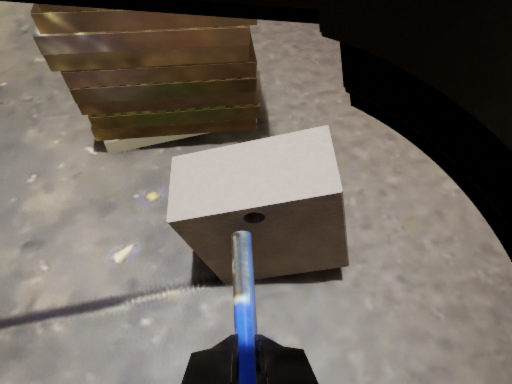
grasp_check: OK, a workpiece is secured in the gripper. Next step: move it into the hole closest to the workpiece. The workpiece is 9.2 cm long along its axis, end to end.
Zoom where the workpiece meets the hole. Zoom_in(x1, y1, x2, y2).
zoom_in(200, 170, 320, 290)
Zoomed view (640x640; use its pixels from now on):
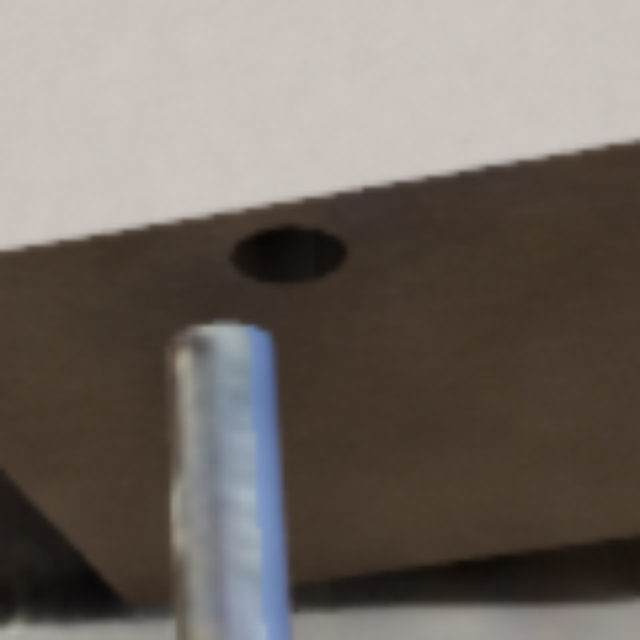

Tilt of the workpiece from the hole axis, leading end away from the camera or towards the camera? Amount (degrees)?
3° towards

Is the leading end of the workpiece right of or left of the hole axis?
left

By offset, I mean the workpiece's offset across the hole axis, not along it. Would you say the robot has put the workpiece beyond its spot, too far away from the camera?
Yes

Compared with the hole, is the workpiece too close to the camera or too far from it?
Too far
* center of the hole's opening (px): [289, 255]
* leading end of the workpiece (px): [220, 345]
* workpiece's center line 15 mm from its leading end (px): [229, 530]
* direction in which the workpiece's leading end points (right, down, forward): [-0.06, -0.86, 0.51]
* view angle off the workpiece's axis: 66°
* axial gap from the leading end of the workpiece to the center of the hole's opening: 5 mm
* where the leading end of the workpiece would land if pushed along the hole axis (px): [218, 287]
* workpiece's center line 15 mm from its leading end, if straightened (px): [227, 526]
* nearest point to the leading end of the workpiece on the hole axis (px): [292, 314]
